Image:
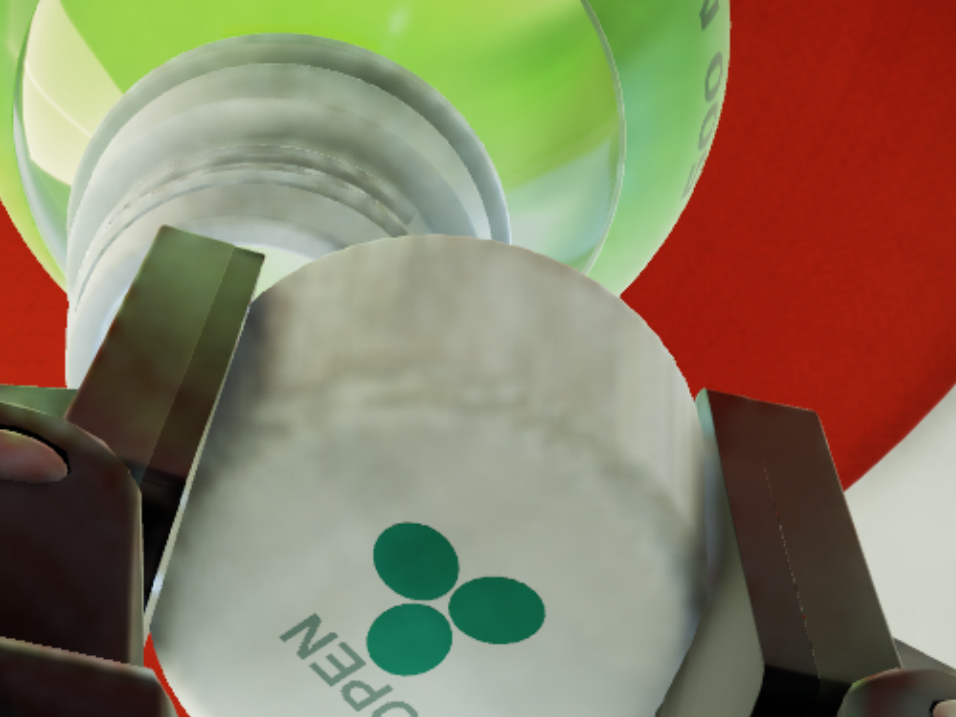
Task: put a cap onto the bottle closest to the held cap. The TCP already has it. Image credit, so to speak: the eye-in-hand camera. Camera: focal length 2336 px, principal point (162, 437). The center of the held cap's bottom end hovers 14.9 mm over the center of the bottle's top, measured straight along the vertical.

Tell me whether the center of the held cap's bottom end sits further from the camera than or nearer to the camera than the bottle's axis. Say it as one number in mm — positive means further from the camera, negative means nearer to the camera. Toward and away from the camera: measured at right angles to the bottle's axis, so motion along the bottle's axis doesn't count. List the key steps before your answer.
Leading end at (441, 454), bottle at (249, 387)
Gap along the axis ≈ 14.9 mm
Pushed straight on, it lands at (456, 330)
Its miss has a component of 95.0 px nearer to the camera
Scale that way ≈ 13.32 px/mm
Offset = 95.0 / 13.32 = 7.1 mm
=> -7.1
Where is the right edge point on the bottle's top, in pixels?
(436, 423)
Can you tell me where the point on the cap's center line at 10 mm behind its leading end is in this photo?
(429, 551)
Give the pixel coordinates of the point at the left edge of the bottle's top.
(63, 351)
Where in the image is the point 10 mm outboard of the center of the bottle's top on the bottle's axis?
(227, 468)
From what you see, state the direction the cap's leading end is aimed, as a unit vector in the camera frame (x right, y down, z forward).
[0.17, -0.53, 0.83]
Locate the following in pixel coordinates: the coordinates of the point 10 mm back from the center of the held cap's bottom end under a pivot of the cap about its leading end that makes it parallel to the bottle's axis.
(429, 550)
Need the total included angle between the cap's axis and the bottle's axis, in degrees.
0
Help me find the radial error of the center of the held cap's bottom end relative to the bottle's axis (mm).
14.4
